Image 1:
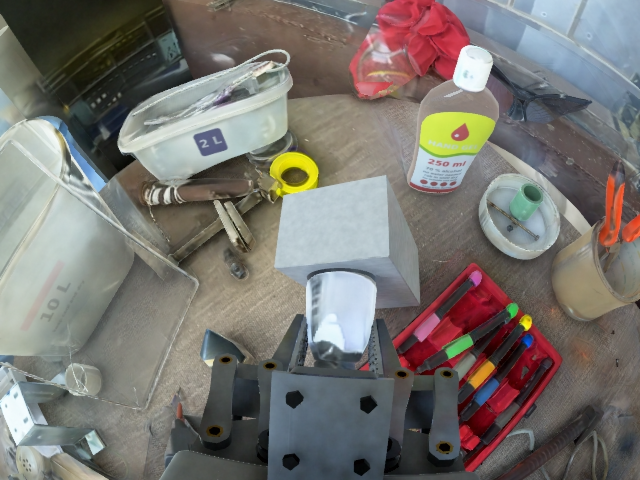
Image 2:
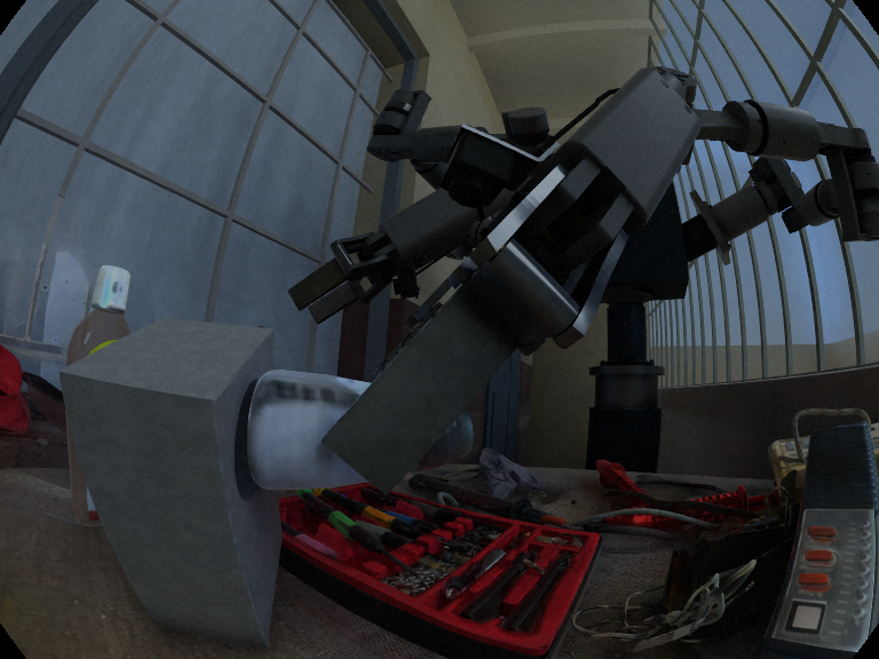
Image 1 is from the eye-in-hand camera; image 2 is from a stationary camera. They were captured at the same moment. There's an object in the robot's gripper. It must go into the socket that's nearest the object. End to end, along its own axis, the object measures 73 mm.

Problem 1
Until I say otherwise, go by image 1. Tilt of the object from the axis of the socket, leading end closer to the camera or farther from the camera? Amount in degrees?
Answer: 0.7° farther
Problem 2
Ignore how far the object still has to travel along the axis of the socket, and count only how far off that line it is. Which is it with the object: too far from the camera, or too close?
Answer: Too close to the camera, 4.4 mm.
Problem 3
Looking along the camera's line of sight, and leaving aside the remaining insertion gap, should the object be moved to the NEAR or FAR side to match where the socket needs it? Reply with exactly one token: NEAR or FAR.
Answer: FAR
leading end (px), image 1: (341, 281)
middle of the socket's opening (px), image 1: (341, 279)
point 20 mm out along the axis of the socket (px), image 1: (339, 309)
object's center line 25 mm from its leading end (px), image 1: (339, 320)
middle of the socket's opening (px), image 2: (252, 439)
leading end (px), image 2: (261, 427)
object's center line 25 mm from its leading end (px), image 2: (333, 433)
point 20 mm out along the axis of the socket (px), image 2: (309, 445)
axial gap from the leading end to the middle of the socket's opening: 2.9 mm
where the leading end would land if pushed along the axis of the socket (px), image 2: (253, 426)
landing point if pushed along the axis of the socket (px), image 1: (341, 276)
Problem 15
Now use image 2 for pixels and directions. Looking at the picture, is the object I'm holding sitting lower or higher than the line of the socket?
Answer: higher
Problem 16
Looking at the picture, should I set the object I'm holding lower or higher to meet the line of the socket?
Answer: lower
